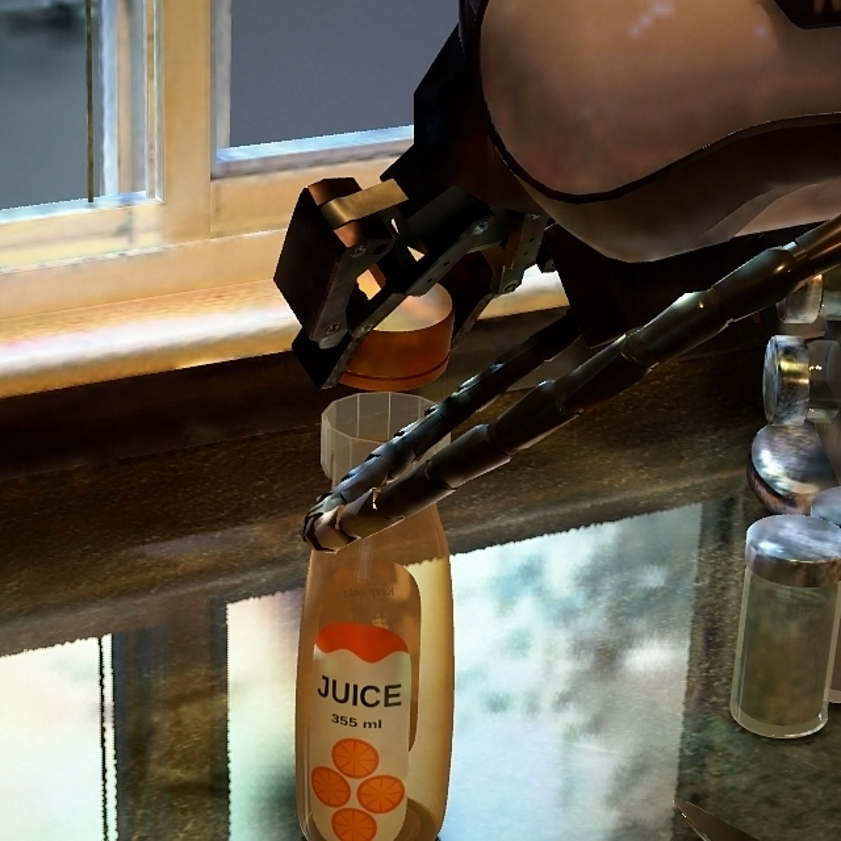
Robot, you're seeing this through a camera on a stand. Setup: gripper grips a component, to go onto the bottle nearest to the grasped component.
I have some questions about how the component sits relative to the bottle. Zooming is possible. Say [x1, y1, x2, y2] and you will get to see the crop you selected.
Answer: [240, 300, 510, 570]
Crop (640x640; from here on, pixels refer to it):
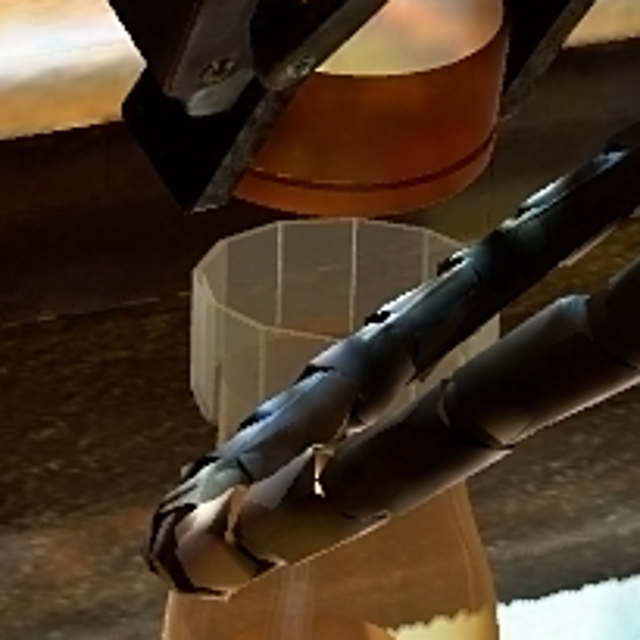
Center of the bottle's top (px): (346, 277)
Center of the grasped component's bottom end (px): (320, 130)
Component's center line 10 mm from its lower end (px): (329, 74)
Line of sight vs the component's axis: 61°
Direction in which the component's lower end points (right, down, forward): [-0.14, 0.85, 0.51]
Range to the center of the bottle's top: 89.7 cm
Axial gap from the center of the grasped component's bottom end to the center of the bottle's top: 27.9 mm
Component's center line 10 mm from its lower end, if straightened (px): (322, 70)
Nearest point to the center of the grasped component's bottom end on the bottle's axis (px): (352, 114)
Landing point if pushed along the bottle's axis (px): (315, 295)
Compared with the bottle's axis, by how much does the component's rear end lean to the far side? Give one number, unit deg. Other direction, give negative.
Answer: -7
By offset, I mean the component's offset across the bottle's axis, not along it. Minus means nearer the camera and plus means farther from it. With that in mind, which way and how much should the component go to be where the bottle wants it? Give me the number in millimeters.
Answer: +7.0 mm
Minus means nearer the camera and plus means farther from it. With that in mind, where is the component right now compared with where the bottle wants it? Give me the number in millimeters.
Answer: -7.0 mm
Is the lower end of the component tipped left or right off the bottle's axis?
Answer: Left
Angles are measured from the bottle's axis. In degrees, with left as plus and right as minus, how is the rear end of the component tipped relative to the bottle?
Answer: -6°
